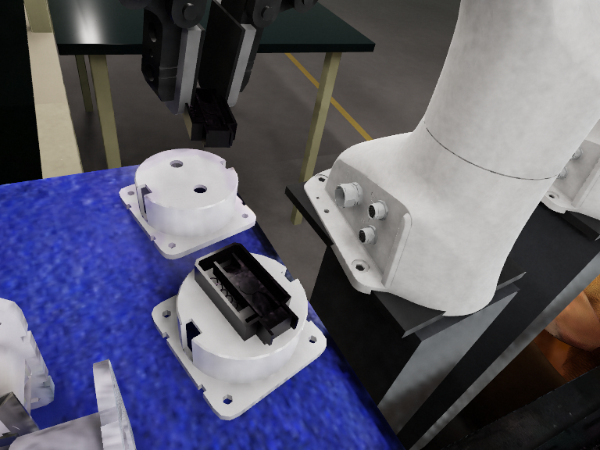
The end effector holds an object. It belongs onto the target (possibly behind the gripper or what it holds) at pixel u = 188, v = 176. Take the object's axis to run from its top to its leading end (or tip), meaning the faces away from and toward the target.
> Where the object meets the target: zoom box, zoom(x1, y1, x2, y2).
zoom(80, 40, 300, 260)
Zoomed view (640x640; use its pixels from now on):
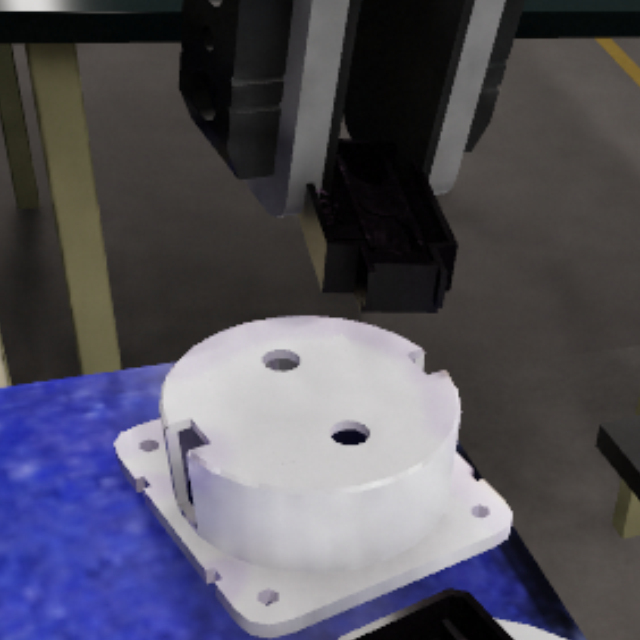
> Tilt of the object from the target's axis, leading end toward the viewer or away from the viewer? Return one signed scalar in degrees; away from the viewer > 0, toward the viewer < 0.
0
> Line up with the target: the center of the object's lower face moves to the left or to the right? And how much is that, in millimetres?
Left, 7 mm
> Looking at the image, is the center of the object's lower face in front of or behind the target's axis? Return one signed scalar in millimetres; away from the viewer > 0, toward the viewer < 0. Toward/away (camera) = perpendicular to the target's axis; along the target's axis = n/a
12
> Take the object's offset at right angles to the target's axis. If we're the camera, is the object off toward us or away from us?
away from us
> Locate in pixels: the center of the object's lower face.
(369, 244)
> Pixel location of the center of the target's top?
(314, 395)
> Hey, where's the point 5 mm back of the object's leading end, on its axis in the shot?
(373, 213)
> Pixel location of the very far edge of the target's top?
(317, 314)
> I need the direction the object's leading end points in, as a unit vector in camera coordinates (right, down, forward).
[-0.25, 0.72, 0.65]
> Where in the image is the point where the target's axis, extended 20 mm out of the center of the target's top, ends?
(313, 273)
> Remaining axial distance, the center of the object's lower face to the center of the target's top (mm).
18 mm
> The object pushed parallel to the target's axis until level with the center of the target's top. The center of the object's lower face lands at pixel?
(367, 350)
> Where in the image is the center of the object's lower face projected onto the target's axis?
(313, 286)
